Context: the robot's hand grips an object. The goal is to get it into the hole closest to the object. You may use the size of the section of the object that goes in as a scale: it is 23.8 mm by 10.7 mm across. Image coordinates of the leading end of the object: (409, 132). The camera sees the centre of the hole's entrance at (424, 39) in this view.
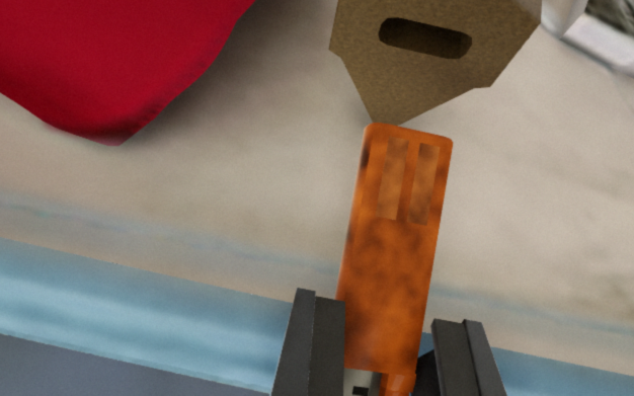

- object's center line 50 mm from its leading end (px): (377, 318)
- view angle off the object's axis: 78 deg
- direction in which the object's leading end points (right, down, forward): [0.18, -0.98, 0.06]
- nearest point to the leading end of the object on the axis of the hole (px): (413, 115)
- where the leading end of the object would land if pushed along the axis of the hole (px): (419, 59)
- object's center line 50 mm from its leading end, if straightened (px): (381, 320)

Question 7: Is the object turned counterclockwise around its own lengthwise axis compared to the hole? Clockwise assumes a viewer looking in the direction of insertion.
no

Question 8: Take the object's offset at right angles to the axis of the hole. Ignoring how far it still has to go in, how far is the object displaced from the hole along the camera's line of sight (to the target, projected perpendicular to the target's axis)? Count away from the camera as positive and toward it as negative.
+8.8 mm

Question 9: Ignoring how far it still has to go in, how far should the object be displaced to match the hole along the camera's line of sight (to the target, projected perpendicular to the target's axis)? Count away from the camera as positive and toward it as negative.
-8.8 mm

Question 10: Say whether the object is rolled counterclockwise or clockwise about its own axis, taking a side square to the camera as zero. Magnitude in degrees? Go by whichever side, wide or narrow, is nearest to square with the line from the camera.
clockwise, 19 deg

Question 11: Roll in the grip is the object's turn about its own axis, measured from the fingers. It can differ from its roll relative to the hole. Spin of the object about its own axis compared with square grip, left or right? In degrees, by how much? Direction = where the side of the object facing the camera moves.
right, 6 deg

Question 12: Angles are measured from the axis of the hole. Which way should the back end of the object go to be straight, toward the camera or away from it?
Toward the camera, by 18°.

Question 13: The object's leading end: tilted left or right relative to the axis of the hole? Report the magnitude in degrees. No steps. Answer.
right, 1 deg
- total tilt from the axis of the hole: 18 deg
